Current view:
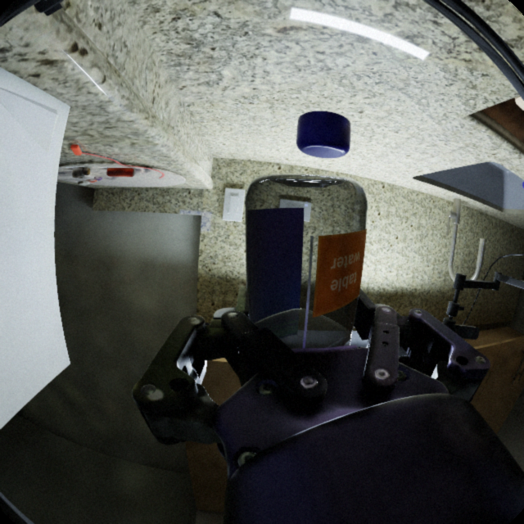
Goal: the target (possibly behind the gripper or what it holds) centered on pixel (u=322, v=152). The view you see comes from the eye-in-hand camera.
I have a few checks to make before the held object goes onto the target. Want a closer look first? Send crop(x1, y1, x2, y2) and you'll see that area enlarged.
crop(200, 70, 460, 330)
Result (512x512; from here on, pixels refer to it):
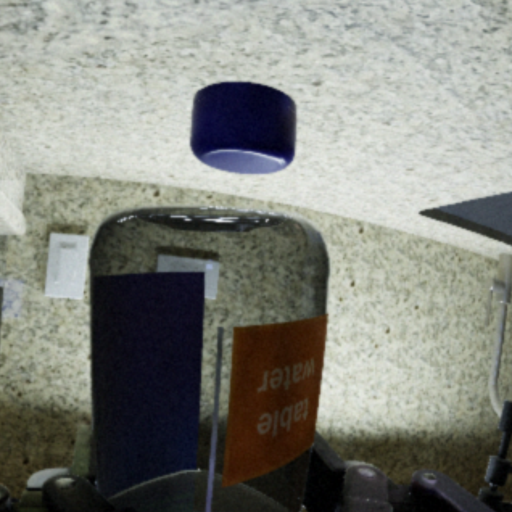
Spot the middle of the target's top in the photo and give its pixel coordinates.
[241, 163]
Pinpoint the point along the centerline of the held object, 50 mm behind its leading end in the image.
[205, 380]
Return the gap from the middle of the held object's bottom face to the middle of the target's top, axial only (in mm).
15.2 mm
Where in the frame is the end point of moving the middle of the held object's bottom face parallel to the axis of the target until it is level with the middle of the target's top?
[215, 160]
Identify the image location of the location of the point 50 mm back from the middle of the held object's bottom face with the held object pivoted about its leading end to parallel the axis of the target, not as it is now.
[193, 384]
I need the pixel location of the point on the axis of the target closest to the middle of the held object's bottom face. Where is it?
[237, 213]
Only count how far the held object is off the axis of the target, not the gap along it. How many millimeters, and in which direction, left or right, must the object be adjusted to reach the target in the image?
7.5 mm, right
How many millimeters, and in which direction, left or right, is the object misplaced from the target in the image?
7.5 mm, left
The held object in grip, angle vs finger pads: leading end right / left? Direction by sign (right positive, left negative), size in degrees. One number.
0
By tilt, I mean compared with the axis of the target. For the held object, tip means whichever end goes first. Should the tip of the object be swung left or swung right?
It should be swung right.
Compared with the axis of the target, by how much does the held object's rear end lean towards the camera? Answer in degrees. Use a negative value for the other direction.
-9
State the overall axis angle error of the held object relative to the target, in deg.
10°
